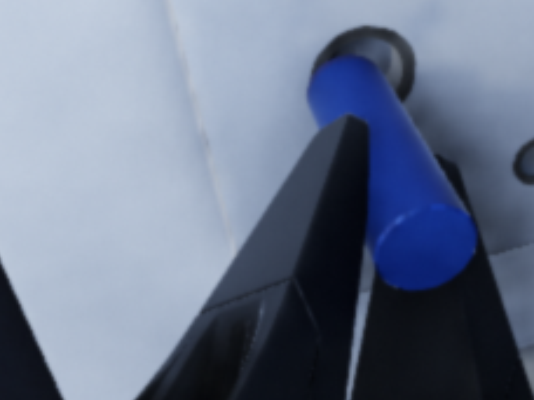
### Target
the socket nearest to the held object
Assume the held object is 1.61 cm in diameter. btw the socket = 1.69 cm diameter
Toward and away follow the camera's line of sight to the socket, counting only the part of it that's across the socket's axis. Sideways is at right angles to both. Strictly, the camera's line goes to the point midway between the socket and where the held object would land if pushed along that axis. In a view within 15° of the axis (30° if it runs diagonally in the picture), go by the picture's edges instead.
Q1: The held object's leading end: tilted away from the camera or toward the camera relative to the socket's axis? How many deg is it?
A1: 1 degree toward
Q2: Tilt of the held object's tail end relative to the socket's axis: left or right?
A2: Left
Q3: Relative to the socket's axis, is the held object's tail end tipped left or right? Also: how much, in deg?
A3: 2 degrees left
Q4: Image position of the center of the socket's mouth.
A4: (363, 77)
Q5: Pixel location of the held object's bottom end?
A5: (345, 90)
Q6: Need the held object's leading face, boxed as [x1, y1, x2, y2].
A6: [305, 53, 384, 124]
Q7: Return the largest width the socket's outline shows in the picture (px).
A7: 86
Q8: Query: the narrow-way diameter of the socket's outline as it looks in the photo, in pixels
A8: 73
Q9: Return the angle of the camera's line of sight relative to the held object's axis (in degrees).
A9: 32
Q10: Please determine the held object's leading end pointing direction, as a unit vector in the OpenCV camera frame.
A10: [-0.22, -0.49, 0.85]
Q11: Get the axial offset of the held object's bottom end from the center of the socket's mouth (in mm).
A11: 1
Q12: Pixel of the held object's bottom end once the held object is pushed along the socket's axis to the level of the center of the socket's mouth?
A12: (343, 87)
